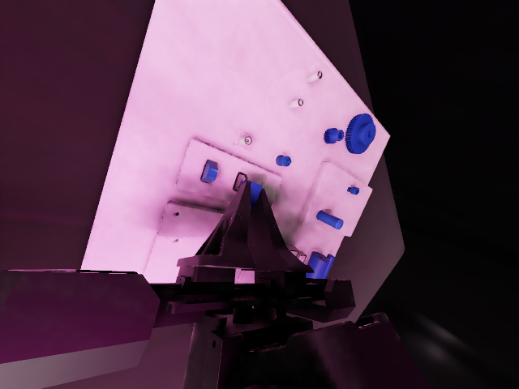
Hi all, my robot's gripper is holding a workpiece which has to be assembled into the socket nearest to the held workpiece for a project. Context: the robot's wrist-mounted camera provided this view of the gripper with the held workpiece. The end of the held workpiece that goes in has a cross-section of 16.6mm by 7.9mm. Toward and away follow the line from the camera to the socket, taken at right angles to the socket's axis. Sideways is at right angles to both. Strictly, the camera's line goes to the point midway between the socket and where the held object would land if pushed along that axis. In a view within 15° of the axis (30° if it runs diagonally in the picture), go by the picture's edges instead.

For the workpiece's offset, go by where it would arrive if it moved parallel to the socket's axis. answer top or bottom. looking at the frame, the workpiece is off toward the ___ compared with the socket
bottom

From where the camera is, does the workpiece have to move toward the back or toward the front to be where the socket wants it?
back
